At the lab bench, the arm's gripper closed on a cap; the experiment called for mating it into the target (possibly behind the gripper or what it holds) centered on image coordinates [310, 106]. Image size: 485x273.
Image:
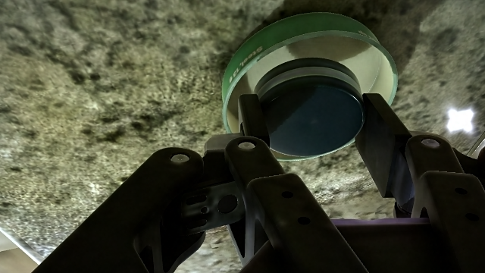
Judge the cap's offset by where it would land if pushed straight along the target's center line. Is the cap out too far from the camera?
No
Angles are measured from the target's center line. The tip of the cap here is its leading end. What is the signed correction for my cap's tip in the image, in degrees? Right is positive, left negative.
-8°
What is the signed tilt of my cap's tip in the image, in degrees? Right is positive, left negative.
8°
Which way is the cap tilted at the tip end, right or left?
Right
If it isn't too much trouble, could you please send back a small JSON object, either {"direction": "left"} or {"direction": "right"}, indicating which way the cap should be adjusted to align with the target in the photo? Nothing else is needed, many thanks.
{"direction": "right"}
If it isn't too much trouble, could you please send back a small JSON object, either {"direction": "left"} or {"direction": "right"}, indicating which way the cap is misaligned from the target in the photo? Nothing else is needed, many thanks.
{"direction": "left"}
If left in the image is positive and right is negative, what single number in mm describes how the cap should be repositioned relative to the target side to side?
-1 mm
